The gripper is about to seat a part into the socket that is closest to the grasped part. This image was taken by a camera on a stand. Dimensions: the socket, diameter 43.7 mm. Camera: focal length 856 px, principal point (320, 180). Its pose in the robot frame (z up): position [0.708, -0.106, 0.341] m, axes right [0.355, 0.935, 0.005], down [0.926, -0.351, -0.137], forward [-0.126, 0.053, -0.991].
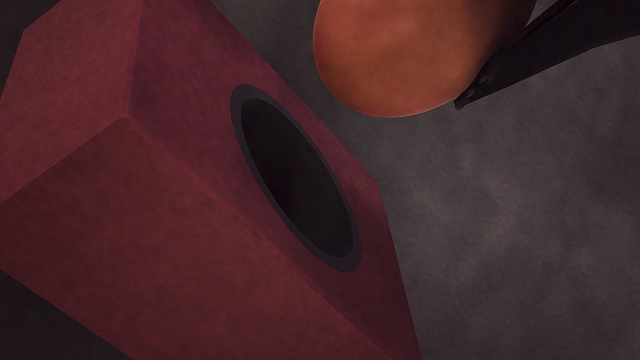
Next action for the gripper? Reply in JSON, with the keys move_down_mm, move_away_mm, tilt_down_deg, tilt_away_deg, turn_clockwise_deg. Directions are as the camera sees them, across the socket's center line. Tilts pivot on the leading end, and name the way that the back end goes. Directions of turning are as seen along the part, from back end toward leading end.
{"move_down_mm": 11.9, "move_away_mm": -3.8, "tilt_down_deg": 10, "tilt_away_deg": -14, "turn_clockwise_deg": 0}
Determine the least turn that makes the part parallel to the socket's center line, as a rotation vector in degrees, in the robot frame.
[11, 7, -12]
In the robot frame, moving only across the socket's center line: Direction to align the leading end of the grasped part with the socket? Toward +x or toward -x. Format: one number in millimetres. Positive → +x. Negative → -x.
12.3
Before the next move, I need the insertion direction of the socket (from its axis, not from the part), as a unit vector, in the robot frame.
[0.15, -0.92, -0.37]
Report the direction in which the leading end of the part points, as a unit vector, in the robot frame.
[0.37, -0.92, -0.16]
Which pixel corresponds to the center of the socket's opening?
(299, 176)
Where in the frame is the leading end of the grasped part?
(332, 94)
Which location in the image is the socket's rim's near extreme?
(273, 196)
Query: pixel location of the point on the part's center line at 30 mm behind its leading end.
(426, 5)
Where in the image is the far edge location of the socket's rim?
(320, 159)
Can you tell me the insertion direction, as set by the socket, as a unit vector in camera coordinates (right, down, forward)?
[-0.81, 0.51, 0.30]
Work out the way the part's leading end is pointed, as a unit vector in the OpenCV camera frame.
[-0.73, 0.68, 0.07]
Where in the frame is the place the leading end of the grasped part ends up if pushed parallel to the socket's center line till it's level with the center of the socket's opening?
(276, 131)
